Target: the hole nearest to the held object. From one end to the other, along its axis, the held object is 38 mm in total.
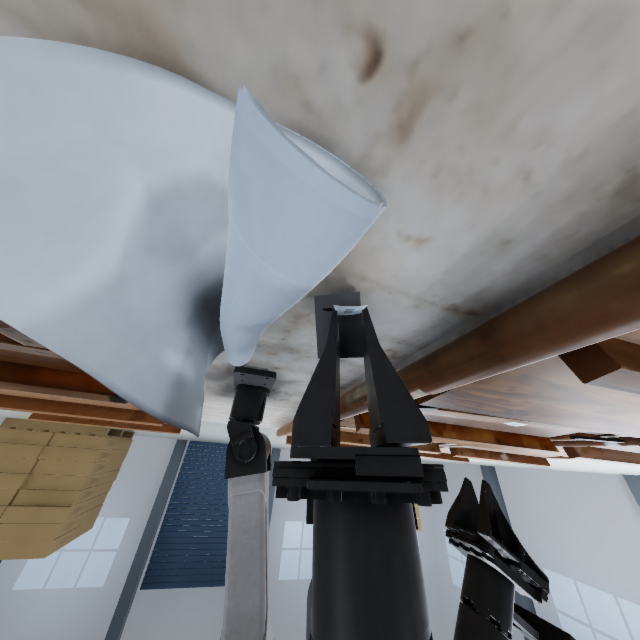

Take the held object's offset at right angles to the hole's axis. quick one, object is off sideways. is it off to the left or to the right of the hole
to the right
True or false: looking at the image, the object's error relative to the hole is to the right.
True
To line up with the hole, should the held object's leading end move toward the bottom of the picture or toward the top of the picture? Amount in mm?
3.9 mm up
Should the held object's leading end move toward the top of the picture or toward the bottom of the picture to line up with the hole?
up
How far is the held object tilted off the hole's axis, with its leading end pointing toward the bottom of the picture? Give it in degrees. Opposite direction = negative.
5
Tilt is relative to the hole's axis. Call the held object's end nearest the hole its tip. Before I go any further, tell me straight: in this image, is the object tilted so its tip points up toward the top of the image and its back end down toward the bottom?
No
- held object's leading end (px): [348, 314]
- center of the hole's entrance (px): [335, 309]
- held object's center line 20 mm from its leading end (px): [350, 310]
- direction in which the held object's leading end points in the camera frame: [0.08, 0.10, 0.99]
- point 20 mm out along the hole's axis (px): [330, 307]
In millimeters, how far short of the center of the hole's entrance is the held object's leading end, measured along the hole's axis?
Unclear when looking along the axis: probably 0 to 6 mm. A side view would help.
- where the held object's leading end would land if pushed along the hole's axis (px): [349, 314]
